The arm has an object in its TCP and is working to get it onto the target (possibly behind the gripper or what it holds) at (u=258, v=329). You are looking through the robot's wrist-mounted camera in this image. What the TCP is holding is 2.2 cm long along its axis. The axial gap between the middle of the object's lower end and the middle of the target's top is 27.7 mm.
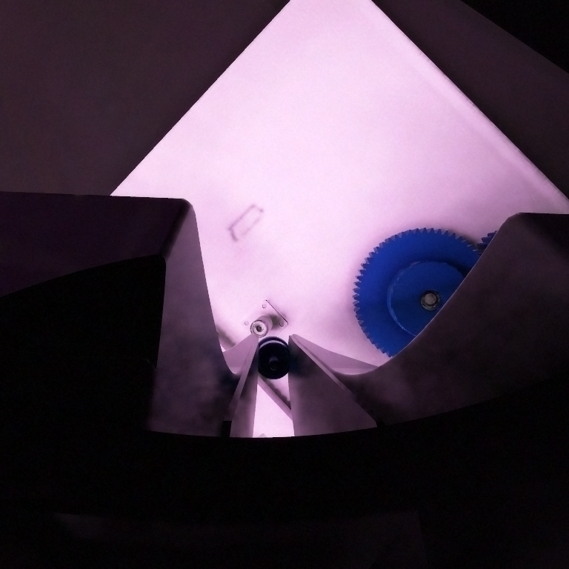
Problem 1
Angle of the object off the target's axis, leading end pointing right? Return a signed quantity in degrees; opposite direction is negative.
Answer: -10

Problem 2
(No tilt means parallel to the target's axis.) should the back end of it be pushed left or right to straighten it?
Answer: left

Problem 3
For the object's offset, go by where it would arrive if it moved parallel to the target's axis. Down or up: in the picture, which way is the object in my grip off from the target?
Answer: down

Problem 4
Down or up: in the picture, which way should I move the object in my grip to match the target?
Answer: up

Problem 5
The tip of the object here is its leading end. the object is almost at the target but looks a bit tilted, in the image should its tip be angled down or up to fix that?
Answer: its tip should be angled up.

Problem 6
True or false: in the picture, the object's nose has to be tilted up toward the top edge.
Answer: True

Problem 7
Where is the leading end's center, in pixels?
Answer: [272, 354]

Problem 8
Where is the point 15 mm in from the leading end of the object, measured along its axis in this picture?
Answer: [273, 361]

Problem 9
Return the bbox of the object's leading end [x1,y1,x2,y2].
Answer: [254, 335, 290, 372]

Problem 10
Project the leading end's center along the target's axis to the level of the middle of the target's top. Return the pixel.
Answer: [280, 338]

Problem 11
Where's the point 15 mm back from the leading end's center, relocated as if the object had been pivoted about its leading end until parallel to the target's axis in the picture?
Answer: [266, 365]

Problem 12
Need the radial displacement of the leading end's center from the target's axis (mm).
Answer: 10.7

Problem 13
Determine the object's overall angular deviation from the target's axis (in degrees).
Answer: 11
